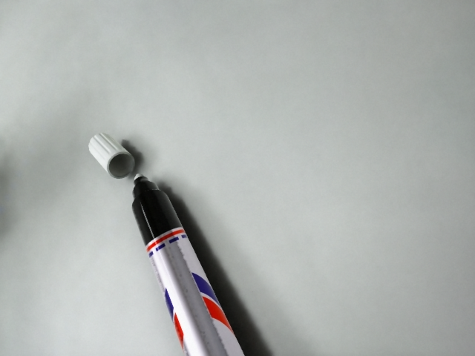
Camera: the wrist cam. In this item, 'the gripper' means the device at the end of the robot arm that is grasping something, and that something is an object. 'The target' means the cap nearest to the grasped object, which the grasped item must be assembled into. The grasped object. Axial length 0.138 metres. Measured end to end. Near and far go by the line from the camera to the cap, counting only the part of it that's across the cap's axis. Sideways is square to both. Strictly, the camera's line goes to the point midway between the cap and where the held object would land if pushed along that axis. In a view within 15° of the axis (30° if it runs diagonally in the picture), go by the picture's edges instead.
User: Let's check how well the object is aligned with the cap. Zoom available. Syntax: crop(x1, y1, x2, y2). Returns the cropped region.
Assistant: crop(100, 130, 210, 240)
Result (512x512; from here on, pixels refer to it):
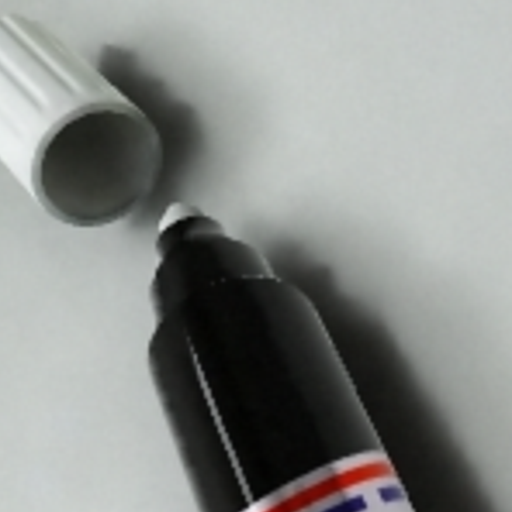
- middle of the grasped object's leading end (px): (176, 208)
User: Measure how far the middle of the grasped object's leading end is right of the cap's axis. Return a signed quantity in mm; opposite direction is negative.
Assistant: 2.3
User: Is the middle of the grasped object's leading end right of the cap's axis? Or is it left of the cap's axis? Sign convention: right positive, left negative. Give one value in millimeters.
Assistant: 2.3
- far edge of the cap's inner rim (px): (134, 201)
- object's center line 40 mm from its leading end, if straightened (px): (376, 406)
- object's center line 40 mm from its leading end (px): (295, 488)
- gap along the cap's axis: 14.1 mm
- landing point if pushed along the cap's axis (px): (119, 153)
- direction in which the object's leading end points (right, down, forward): [-0.40, -0.56, 0.72]
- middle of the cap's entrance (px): (98, 166)
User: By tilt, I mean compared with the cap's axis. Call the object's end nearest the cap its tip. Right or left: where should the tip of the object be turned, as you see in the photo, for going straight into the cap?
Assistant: left
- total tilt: 13°
